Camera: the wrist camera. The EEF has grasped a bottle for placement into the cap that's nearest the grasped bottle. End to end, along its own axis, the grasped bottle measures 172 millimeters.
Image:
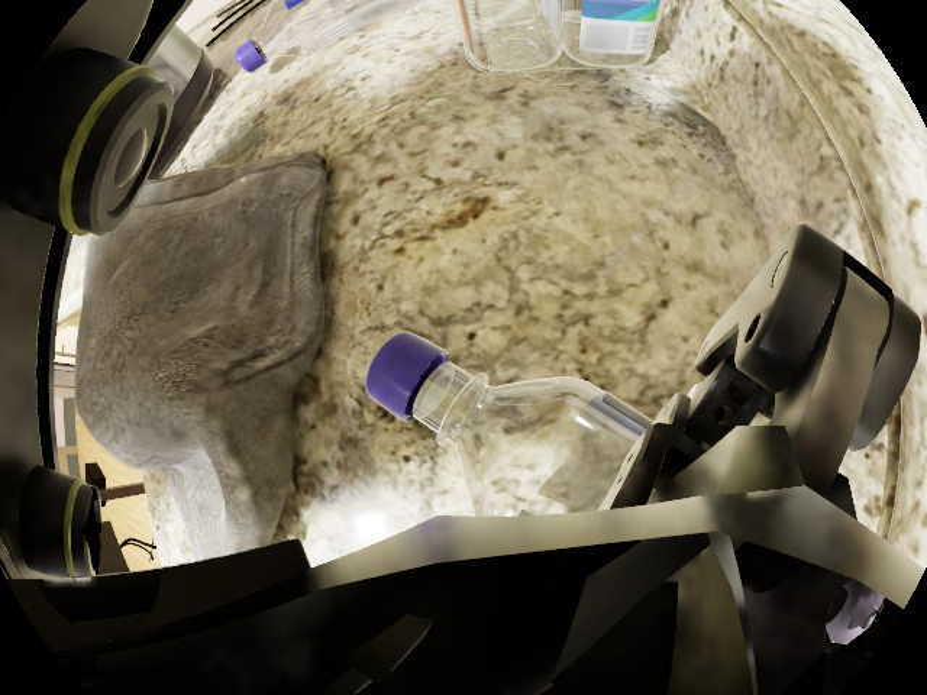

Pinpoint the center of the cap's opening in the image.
(426, 387)
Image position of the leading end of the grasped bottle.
(433, 390)
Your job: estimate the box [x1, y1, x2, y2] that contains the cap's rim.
[404, 353, 447, 419]
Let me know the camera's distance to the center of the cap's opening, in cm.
13.5 cm
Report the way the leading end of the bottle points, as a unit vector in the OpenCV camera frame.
[-0.82, -0.48, 0.32]
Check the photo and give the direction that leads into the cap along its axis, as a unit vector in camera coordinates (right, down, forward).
[-0.85, -0.48, 0.20]
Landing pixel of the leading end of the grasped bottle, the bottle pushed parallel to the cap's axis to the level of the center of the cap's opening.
(428, 387)
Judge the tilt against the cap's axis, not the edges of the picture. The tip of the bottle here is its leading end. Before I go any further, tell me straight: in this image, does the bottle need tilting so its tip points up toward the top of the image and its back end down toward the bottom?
No
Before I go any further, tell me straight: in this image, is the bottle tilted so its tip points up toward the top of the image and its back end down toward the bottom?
Yes
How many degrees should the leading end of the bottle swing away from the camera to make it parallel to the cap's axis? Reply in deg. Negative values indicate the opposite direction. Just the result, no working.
-7
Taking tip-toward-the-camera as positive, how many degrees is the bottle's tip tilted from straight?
-7 degrees
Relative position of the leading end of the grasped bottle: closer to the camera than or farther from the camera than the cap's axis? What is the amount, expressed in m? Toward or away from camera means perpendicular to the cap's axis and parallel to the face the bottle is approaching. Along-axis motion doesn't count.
Hard to tell from this view: probably between 0.0060 m closer and 0.0040 m farther. A closer look or another angle would help.
